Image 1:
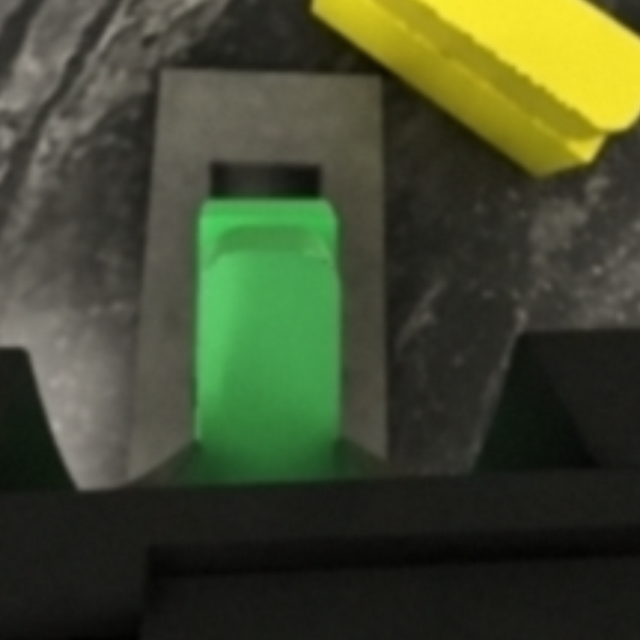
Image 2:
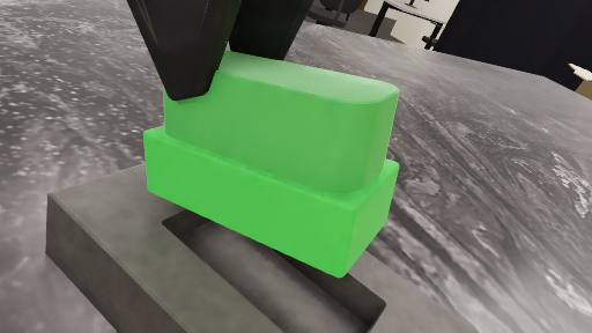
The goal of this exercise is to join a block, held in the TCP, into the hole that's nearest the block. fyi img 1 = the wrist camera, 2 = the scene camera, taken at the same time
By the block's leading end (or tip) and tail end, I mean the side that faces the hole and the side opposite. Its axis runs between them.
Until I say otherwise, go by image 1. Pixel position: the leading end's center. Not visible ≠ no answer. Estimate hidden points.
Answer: (265, 325)
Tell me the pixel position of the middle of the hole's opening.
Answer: (261, 280)
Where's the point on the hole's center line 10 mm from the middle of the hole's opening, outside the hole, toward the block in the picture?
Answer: (261, 282)
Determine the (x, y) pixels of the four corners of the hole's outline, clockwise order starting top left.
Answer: (208, 159), (323, 163), (320, 414), (193, 410)
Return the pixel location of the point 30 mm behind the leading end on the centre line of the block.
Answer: (268, 382)
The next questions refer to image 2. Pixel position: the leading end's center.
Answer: (265, 205)
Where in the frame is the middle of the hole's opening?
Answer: (276, 263)
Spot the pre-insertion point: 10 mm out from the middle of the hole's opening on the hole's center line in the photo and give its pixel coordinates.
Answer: (287, 240)
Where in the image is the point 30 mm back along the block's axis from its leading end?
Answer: (272, 104)
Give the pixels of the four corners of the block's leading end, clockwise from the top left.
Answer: (145, 190), (217, 159), (387, 221), (341, 280)
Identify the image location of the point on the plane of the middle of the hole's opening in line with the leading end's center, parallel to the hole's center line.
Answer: (249, 245)
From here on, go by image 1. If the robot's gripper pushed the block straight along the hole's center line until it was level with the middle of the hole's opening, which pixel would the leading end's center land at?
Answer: (265, 319)
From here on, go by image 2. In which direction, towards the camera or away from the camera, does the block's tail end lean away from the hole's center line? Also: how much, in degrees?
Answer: away, 4°
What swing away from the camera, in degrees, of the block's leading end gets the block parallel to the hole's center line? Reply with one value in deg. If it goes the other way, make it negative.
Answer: 4
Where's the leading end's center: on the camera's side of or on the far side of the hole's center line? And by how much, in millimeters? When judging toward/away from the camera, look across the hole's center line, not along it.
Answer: far side, 2.5 mm
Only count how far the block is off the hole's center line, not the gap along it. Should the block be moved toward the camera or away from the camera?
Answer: toward the camera
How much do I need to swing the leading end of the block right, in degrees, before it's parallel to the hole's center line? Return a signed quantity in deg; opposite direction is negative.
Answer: -15
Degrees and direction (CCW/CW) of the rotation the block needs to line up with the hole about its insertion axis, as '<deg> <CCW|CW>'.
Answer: 2 CW
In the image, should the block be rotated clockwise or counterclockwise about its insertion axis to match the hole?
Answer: clockwise
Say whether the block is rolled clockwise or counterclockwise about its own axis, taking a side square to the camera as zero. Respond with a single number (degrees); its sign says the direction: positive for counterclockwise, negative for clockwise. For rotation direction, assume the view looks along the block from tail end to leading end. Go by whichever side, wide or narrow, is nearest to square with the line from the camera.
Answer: -33
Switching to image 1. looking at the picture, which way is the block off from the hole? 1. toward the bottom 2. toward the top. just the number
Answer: 1
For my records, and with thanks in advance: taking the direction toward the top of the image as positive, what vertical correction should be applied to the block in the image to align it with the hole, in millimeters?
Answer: +10.0 mm
